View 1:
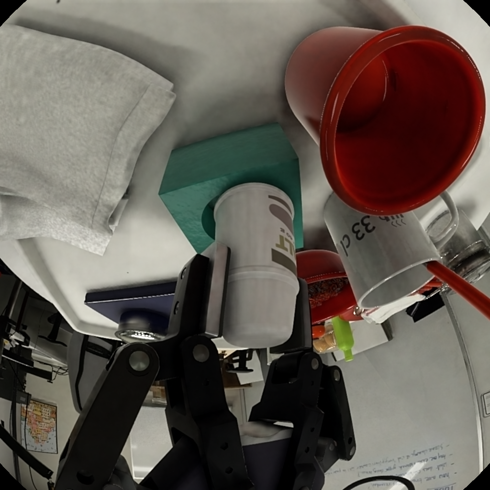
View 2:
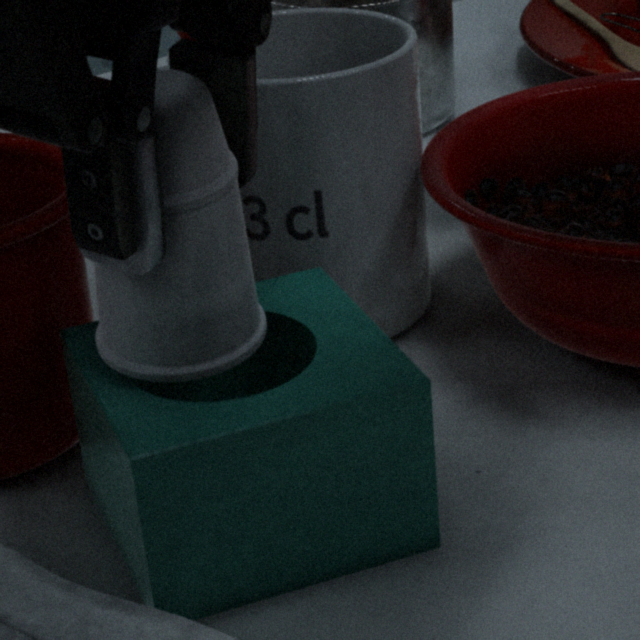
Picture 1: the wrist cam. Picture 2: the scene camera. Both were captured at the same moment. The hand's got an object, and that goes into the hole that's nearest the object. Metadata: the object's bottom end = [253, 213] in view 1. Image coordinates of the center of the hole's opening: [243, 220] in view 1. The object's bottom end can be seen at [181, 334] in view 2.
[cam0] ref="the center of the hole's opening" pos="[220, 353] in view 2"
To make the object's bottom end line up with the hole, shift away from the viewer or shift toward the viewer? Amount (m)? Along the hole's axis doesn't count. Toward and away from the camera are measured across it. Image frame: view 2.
toward, 0.006 m
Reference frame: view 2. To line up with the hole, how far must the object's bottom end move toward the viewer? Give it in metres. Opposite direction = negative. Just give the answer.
0.006
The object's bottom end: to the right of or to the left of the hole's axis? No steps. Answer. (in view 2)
left
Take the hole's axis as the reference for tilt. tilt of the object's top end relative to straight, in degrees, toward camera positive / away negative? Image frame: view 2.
+6°
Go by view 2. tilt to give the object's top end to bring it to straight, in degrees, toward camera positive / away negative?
-6°
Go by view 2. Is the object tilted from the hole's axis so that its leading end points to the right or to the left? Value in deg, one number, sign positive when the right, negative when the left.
-1
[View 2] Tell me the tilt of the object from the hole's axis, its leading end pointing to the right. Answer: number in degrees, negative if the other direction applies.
-1
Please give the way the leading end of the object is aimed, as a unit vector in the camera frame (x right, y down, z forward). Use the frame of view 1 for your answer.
[0.00, -0.80, 0.60]
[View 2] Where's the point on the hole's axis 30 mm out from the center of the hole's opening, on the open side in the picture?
[207, 250]
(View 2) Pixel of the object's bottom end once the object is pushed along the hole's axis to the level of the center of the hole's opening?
[183, 348]
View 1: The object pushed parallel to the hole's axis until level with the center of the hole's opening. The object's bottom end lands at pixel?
[253, 208]
